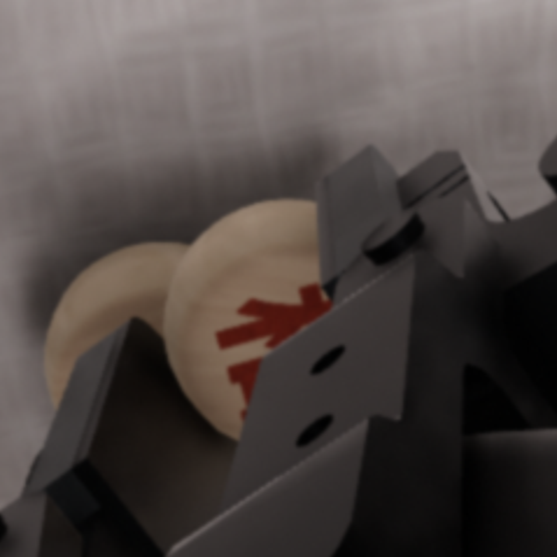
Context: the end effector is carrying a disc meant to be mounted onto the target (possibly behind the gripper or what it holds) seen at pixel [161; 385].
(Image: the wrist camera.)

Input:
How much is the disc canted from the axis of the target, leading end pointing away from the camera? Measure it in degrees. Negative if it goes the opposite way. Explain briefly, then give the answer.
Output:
If it were straight, the disc would be seen about 33° from end-on
It's seen about 30° from end-on
Its rear end leans 33 - 30 = 3° towards the camera, so its leading end points away from the camera
So: 3

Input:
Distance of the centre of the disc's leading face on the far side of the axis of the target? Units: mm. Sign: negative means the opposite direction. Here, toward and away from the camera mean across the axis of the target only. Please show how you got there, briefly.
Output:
Leading end at [280, 297], target at [161, 385]
Gap along the axis ≈ 2.7 mm
Pushed straight on, it lands at [277, 282]
Its miss has a component of 82.8 px towards the camera
Scale that way ≈ 8.01 px/mm
Offset = 82.8 / 8.01 = 10.3 mm
So: -10.3
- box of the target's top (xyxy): [51, 292, 268, 474]
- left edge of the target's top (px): [51, 403]
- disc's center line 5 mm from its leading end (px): [286, 321]
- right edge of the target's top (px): [270, 367]
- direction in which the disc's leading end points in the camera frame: [-0.16, -0.30, 0.94]
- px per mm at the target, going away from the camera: 7.9
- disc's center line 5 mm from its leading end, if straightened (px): [286, 324]
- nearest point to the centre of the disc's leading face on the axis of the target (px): [162, 400]
